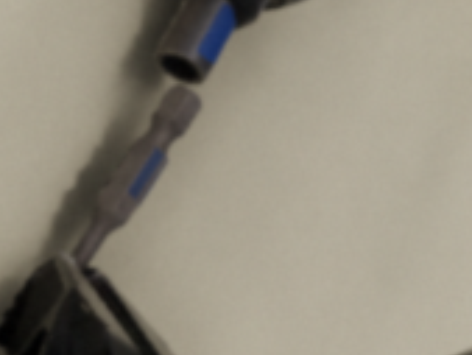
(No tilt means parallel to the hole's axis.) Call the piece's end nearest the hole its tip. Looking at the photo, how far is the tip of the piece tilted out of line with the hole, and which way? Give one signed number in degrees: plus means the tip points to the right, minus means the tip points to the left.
4°

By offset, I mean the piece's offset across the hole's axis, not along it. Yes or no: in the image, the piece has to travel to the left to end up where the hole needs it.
Yes

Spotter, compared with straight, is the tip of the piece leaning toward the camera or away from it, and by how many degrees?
Toward the camera, 6°
